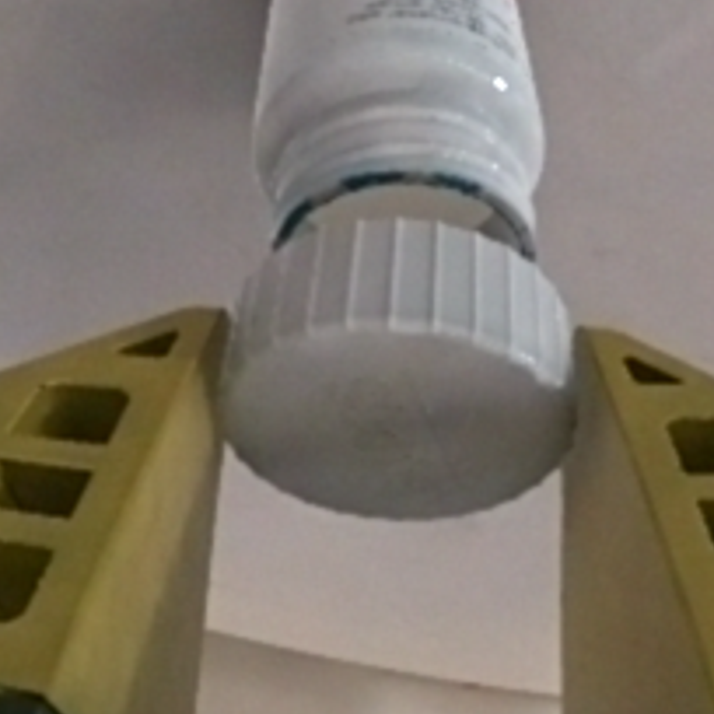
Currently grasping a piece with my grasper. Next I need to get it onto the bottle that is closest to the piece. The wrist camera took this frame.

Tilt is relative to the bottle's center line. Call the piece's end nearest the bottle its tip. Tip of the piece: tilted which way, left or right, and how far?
5° to the right

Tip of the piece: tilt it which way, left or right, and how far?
5° to the left

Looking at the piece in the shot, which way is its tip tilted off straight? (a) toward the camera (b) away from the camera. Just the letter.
b

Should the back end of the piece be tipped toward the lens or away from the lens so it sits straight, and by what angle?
Away from the lens, 4°

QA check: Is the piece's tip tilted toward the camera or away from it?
The tip is tilted 4° away from the camera.
